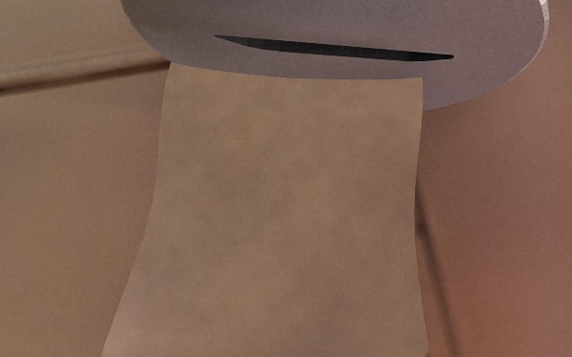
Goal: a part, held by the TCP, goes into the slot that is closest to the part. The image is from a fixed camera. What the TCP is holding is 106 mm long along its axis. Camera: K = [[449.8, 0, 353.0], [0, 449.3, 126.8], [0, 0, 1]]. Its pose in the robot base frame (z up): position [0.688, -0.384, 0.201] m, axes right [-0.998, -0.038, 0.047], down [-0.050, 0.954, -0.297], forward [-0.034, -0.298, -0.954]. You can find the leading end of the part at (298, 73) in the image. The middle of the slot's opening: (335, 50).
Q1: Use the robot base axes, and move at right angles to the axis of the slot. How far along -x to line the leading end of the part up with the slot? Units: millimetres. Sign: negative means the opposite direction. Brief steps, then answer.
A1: Move right ≈ 8.1 mm, along [-1.00, 0.03, -0.07]
Move farther from the camera ≈ 3.7 mm, along [0.07, 0.00, -1.00]
x: 8.1 × -1.0 + 3.7 × 0.07 = -7.8 mm
Final answer: 7.8
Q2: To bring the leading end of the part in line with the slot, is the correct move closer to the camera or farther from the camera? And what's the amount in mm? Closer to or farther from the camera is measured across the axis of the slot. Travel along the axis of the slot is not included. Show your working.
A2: Leading end at (298, 73), slot at (335, 50)
Gap along the axis ≈ 8.6 mm
Pushed straight in, it lands at (302, 39)
Its miss has a component of 7.1 px closer to the camera
Scale that way ≈ 1.93 px/mm
Offset = 7.1 / 1.93 = 3.7 mm
Final answer: 3.7 mm farther
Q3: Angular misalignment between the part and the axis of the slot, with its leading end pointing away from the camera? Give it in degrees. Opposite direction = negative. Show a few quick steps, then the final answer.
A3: If it were straight, the part would be seen about 66° from end-on
It's seen about 58° from end-on
Its rear end leans 66 - 58 = 8° closer to the camera, so its leading end points farther from the camera
Final answer: 8
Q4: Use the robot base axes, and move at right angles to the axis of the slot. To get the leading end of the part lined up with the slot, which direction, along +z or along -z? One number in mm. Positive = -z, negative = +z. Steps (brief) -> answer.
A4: Move right ≈ 8.1 mm, along [-1.00, 0.03, -0.07]
Move farther from the camera ≈ 3.7 mm, along [0.07, 0.00, -1.00]
z: 8.1 × -0.07 + 3.7 × -1.0 = -4.3 mm
Final answer: 4.3
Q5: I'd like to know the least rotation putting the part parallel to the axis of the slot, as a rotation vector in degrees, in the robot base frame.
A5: [-8, 0, 0]
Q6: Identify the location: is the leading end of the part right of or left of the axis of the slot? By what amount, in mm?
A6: 8.1 mm left
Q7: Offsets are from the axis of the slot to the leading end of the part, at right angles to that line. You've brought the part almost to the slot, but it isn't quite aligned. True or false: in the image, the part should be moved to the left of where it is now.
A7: False
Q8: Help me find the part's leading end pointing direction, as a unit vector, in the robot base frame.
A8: [-0.02, -0.99, -0.15]
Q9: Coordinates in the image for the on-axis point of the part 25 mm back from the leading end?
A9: (285, 175)
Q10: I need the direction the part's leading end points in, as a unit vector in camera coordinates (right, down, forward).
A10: [0.05, -0.90, 0.44]
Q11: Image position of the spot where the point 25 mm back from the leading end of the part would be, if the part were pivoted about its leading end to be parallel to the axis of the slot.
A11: (286, 180)
